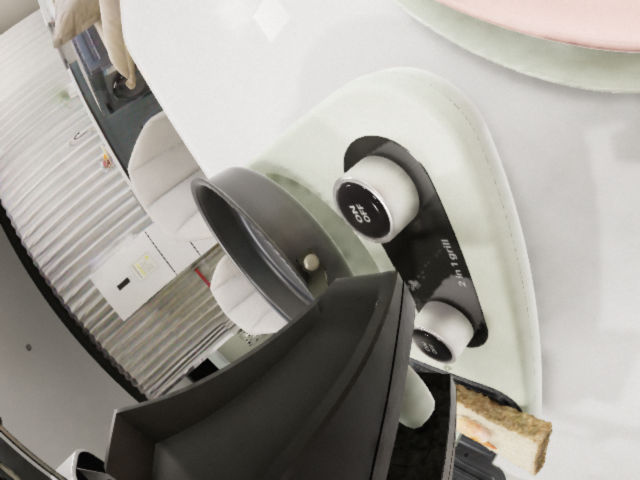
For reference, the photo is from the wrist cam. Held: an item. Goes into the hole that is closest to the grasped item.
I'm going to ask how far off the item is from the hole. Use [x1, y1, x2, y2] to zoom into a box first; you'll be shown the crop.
[80, 0, 460, 380]
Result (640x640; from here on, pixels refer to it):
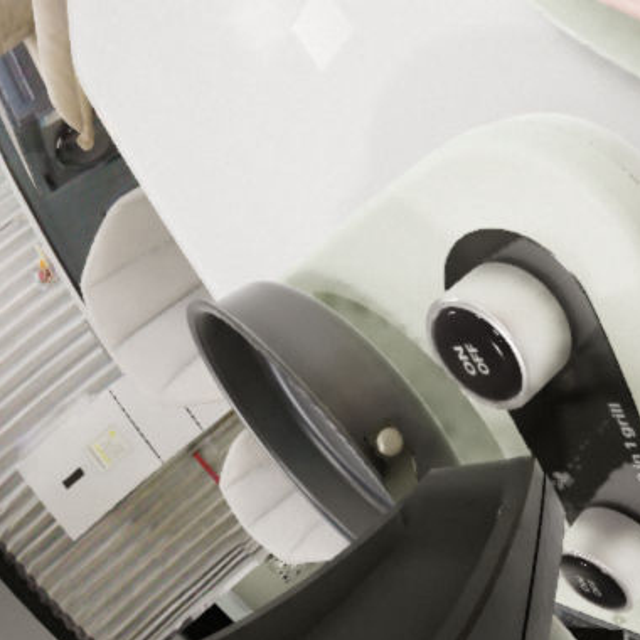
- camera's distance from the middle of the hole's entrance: 23.9 cm
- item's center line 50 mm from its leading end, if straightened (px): (271, 489)
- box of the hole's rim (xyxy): [290, 291, 521, 545]
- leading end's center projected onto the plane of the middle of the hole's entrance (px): (380, 397)

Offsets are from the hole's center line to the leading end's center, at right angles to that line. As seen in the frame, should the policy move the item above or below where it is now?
Below

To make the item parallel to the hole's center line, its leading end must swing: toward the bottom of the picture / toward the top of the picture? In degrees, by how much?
down, 0.5°
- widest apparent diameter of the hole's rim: 320 px
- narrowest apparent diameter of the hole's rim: 118 px
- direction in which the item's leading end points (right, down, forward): [0.69, -0.61, 0.38]
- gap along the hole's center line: 14.6 mm
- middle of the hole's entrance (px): (392, 430)
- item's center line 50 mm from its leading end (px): (271, 490)

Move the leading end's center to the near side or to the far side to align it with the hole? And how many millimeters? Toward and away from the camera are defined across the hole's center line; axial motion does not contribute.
Hard to tell from this view: somewhere between 14.0 mm to the far side and 24.0 mm to the far side. A closer look or another angle would help.

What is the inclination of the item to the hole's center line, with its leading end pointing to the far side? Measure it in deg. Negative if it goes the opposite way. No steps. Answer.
-0.6

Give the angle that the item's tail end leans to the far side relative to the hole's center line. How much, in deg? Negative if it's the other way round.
0.6
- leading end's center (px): (356, 416)
